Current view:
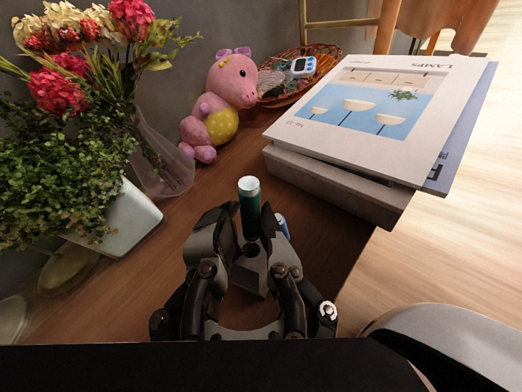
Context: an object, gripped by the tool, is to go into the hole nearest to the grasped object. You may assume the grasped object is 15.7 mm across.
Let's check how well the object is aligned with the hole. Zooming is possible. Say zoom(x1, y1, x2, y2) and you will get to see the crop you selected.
zoom(190, 170, 300, 280)
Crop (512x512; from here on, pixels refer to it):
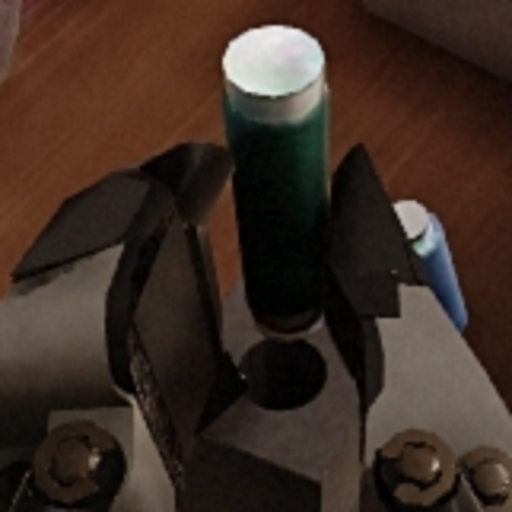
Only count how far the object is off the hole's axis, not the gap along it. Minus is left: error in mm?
2.0 mm
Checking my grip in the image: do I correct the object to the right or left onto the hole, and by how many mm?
Left, 2.0 mm
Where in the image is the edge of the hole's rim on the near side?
(284, 411)
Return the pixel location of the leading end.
(288, 310)
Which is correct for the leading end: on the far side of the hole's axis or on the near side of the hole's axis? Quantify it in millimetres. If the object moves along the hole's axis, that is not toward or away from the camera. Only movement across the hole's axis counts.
5.5 mm to the near side
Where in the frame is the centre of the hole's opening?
(282, 372)
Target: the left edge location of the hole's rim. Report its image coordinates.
(236, 375)
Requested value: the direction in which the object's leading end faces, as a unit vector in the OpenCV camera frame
[0.00, 0.68, 0.74]
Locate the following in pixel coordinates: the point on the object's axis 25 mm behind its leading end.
(283, 235)
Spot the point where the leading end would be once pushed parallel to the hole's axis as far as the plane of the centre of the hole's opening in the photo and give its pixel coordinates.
(292, 393)
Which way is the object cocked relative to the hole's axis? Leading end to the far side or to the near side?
far side
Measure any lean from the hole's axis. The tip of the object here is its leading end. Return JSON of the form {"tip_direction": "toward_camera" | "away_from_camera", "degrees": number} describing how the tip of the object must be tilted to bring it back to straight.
{"tip_direction": "toward_camera", "degrees": 8}
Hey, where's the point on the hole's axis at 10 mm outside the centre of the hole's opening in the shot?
(280, 343)
